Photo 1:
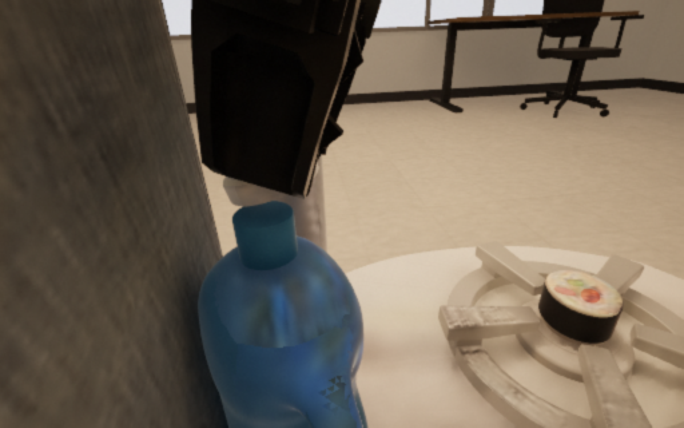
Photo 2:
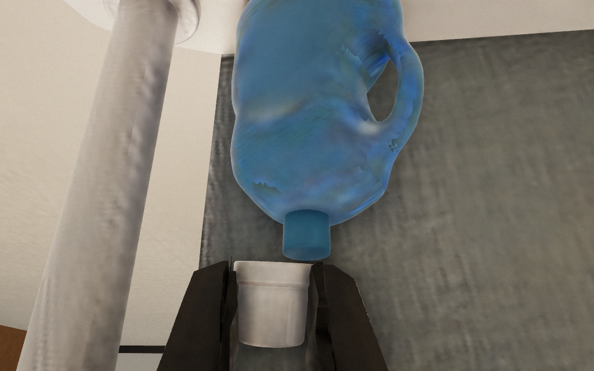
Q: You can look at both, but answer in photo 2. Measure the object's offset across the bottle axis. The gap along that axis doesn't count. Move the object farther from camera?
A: Yes

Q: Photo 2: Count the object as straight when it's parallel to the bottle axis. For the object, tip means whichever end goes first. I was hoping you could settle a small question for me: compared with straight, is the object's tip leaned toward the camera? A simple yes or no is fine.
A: Yes

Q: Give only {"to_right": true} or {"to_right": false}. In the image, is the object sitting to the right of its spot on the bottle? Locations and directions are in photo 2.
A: {"to_right": false}

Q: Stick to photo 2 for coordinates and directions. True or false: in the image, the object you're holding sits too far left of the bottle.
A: True
